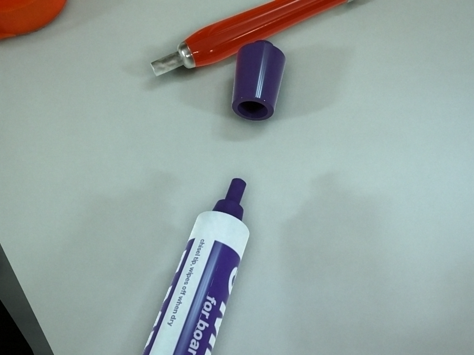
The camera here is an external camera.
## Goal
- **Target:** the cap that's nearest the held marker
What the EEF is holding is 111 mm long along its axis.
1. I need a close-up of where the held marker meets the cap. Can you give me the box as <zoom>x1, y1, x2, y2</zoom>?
<zoom>150, 0, 410, 260</zoom>
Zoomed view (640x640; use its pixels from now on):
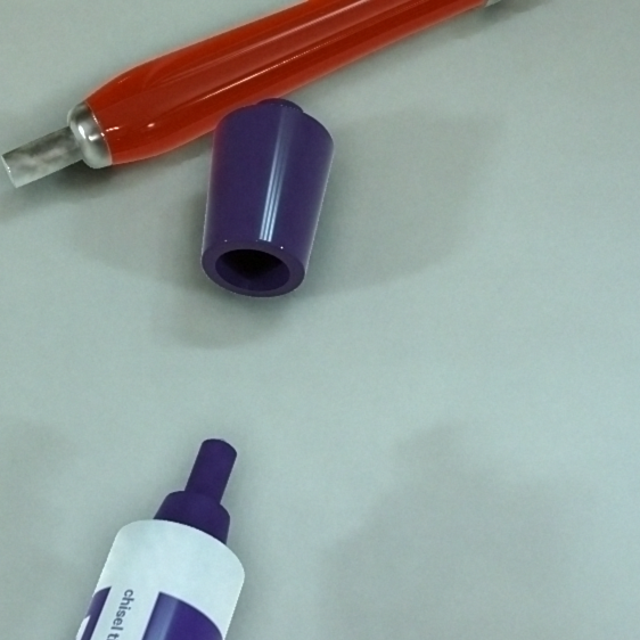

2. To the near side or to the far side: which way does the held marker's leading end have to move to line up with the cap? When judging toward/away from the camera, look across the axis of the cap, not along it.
far side

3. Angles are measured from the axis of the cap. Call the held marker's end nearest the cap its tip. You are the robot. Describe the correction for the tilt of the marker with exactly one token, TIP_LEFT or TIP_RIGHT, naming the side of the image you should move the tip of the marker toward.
TIP_LEFT

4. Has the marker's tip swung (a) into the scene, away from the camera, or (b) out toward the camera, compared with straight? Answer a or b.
a

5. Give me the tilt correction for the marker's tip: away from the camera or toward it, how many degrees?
Toward the camera, 9°

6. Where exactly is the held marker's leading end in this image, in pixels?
[223, 438]

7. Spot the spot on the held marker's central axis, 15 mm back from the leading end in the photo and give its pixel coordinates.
[189, 530]

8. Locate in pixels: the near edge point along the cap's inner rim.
[256, 249]

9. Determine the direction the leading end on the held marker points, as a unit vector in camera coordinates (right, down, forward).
[0.29, -0.78, 0.56]

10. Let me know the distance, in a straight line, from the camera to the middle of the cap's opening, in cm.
20.3 cm

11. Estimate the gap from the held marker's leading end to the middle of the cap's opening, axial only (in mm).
31.4

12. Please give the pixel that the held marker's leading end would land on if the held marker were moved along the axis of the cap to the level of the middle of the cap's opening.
[256, 242]
